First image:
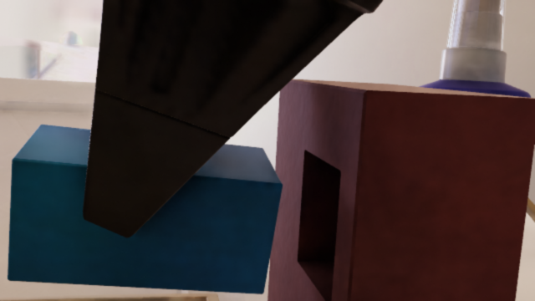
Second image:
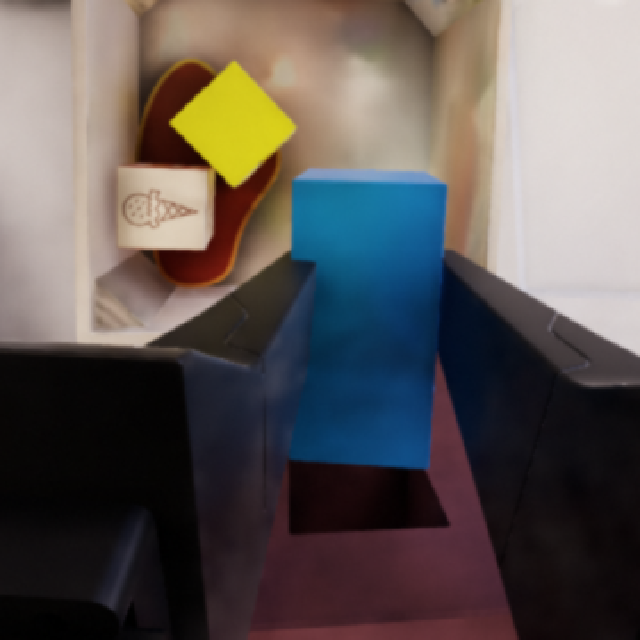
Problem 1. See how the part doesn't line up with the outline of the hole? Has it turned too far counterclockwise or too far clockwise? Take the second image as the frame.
clockwise
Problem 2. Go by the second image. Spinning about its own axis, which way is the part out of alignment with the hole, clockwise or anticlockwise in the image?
It's out clockwise.
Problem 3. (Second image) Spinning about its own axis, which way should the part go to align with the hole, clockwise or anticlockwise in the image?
It should go anticlockwise.
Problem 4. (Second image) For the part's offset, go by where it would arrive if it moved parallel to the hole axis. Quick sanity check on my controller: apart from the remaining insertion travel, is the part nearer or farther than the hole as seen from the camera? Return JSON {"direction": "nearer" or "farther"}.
{"direction": "nearer"}
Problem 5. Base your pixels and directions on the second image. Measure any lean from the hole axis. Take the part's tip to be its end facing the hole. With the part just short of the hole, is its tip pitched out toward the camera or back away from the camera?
Back away from the camera
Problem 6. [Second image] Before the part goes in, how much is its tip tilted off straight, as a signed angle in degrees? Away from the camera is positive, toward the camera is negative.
+4°
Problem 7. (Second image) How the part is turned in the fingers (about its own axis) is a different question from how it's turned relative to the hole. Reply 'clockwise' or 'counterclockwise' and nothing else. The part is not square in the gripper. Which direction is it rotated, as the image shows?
clockwise
